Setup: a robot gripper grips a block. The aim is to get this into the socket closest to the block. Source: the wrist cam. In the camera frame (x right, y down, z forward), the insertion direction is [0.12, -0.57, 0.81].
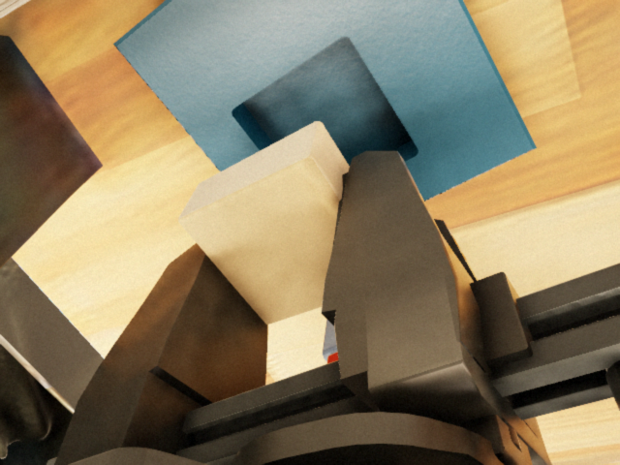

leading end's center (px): (296, 210)
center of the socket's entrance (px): (324, 132)
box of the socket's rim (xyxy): [229, 33, 420, 212]
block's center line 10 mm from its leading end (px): (288, 238)
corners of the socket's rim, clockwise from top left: (229, 111), (346, 33), (420, 153), (307, 212)
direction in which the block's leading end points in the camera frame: [0.12, -0.57, 0.81]
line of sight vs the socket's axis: 25°
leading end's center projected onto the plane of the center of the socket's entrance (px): (309, 161)

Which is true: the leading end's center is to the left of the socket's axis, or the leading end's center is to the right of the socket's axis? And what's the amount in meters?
left, 0.0019 m

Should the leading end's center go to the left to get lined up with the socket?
no

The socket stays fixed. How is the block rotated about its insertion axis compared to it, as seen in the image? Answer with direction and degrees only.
clockwise 3 degrees

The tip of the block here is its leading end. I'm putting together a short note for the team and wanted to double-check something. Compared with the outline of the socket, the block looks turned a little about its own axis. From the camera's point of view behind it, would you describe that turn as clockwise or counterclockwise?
Clockwise

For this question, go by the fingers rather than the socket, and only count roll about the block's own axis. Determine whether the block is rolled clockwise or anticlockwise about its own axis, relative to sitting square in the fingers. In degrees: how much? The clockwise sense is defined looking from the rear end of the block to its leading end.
clockwise, 1°

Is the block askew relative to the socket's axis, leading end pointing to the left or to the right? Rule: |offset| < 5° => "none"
none

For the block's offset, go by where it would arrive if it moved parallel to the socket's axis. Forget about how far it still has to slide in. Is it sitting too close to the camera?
No

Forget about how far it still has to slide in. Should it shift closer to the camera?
Yes
